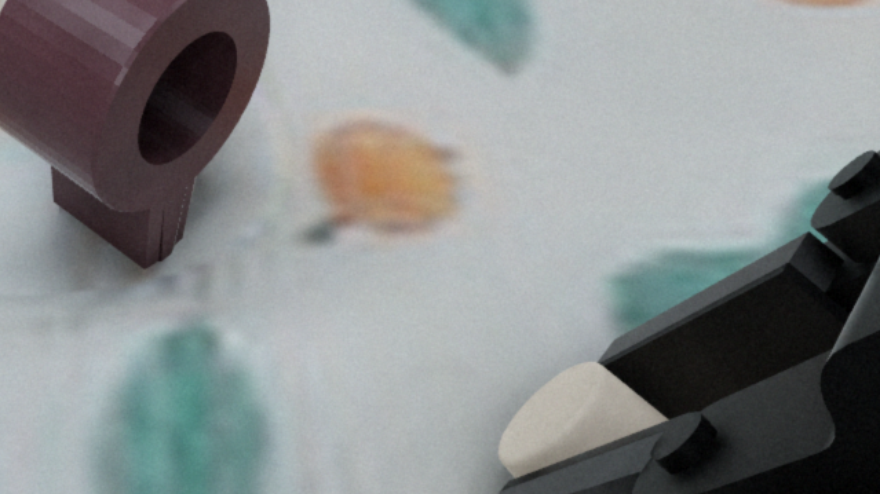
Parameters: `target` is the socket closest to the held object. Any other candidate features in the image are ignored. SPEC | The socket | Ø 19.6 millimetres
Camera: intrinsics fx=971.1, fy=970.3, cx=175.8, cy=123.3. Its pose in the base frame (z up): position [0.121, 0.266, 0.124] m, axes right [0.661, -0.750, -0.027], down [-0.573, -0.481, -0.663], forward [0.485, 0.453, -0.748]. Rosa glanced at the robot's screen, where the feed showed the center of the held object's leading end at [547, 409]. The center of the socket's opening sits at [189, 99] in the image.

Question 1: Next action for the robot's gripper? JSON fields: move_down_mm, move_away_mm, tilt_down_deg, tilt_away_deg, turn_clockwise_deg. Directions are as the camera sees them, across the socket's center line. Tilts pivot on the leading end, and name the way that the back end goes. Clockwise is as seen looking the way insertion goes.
{"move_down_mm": -8.2, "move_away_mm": -10.9, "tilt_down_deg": -12, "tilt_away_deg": -19, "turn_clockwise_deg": 0}
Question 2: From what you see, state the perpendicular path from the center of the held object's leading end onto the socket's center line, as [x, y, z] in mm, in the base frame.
[1.0, 0.0, 13.5]
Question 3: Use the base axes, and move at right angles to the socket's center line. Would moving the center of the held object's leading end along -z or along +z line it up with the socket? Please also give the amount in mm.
+z, 14 mm
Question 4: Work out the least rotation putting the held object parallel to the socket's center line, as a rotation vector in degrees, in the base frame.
[-22, 0, 0]
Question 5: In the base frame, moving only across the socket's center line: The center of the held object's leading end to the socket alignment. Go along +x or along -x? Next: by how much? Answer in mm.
+x, 1 mm
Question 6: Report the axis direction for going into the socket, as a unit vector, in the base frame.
[0.00, 1.00, 0.00]
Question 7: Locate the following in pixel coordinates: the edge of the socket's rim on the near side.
[159, 77]
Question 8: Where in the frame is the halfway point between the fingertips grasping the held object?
[641, 492]
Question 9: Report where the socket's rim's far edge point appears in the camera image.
[215, 118]
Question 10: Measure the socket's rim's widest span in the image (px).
151 px
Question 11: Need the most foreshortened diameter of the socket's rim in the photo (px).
69 px
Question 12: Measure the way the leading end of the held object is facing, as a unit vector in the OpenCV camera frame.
[-0.70, -0.70, 0.14]
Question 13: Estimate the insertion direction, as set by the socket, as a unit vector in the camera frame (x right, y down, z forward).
[-0.75, -0.48, 0.45]
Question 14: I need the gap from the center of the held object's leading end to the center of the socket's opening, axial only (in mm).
55 mm
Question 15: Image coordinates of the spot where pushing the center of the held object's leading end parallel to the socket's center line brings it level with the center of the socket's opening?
[186, 169]
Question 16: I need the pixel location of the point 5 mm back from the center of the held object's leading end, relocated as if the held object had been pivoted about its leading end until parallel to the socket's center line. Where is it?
[588, 437]
